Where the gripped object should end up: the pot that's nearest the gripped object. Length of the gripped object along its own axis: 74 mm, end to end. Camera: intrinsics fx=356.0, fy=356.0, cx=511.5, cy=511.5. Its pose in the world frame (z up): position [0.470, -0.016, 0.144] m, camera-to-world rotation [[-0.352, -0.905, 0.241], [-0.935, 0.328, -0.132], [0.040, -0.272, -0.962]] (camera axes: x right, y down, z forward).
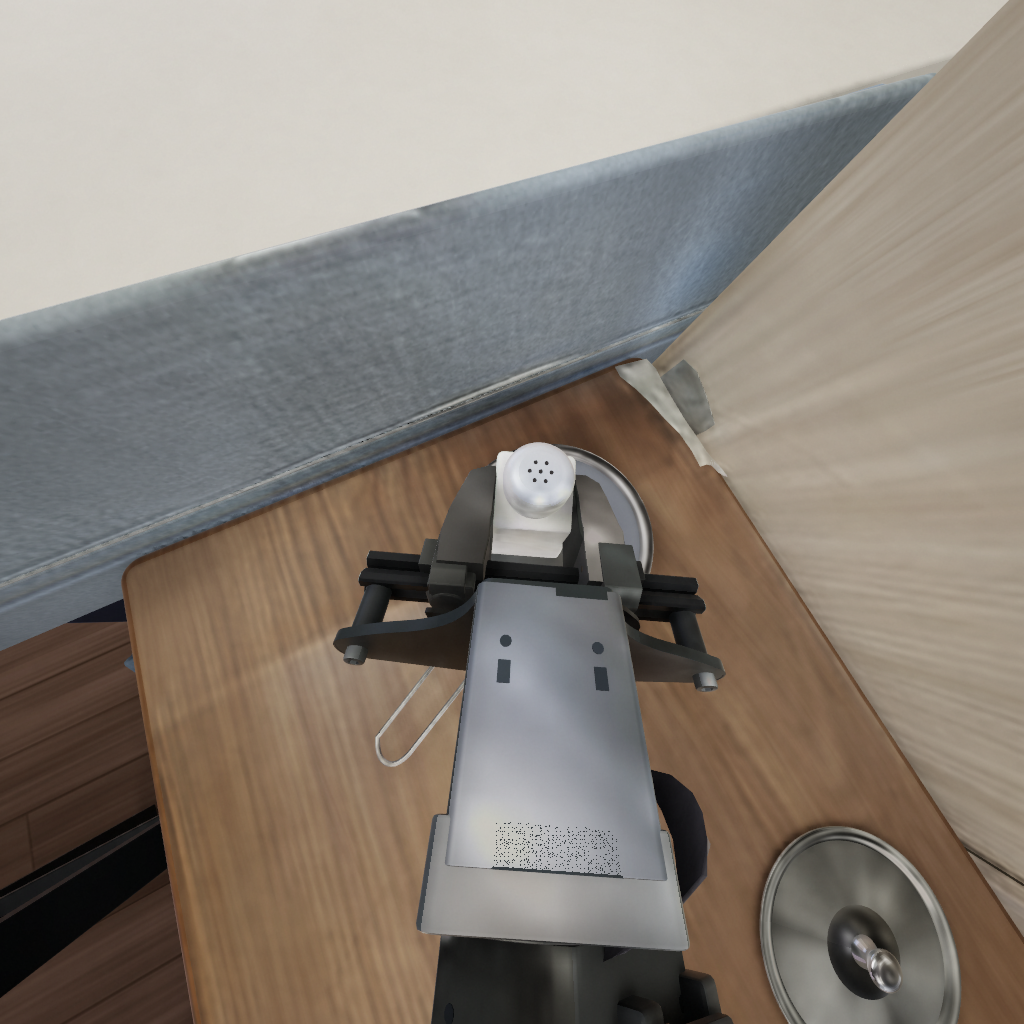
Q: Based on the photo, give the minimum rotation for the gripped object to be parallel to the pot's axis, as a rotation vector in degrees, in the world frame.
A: [2, 2, 0]

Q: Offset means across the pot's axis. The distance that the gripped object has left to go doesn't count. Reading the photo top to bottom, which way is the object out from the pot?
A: Toward the top

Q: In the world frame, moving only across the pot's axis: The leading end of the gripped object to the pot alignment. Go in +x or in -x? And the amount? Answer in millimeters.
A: -x, 11 mm

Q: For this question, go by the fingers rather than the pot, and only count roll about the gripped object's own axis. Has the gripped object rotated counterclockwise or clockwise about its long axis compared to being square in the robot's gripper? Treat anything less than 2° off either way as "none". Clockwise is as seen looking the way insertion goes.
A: none

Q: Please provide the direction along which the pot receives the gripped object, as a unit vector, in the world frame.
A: [0.00, 0.00, -1.00]

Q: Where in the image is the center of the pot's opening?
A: (554, 535)

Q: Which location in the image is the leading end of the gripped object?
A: (525, 521)

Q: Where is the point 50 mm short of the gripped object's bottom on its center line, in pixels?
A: (533, 494)

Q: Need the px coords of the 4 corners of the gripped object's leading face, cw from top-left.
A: (493, 486), (560, 491), (557, 558), (488, 553)

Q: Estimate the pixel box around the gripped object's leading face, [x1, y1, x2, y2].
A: [488, 486, 560, 558]

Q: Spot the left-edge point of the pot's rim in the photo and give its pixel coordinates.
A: (460, 534)

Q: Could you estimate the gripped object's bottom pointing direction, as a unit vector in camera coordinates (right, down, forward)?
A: [-0.02, 0.23, 0.97]

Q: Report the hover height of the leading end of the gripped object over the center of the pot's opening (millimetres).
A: 4 mm

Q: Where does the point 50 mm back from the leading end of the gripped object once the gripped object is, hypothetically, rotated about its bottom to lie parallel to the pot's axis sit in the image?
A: (535, 487)

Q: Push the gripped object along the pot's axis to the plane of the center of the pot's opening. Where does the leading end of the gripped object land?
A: (524, 523)
